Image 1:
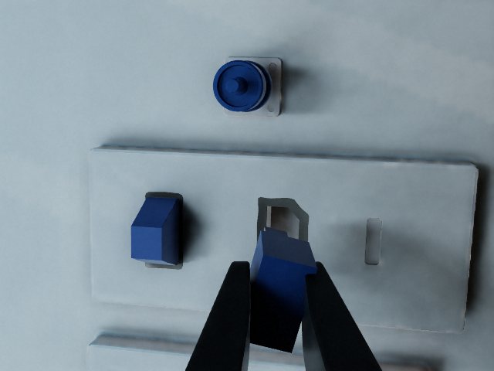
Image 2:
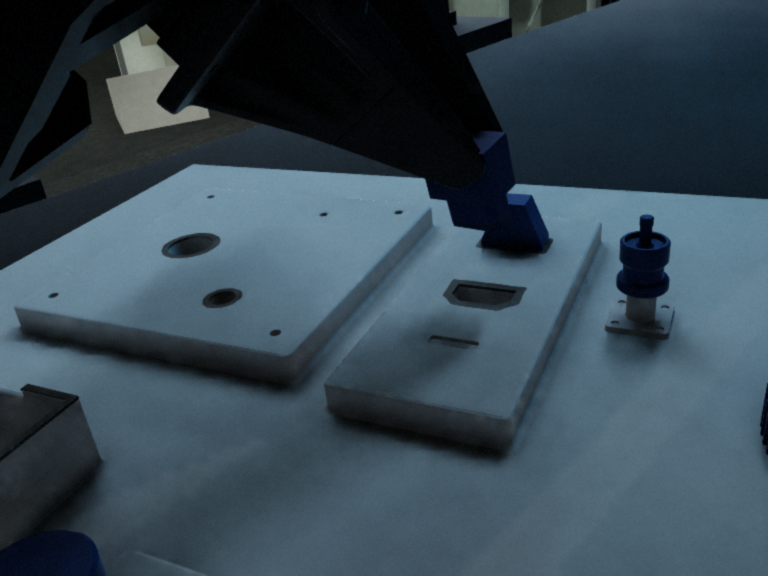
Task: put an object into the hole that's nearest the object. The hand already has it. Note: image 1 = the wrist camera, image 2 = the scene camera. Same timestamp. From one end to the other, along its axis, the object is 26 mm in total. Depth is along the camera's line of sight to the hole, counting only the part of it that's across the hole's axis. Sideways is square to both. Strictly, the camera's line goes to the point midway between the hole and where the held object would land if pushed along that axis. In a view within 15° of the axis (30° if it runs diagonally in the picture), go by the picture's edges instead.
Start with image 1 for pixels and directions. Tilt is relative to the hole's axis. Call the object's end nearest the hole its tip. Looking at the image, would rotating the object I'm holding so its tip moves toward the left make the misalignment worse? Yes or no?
Yes
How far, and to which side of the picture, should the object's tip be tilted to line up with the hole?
11° to the right
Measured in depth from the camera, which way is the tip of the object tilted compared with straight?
Toward the camera
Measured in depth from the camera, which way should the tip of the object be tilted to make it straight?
Away from the camera
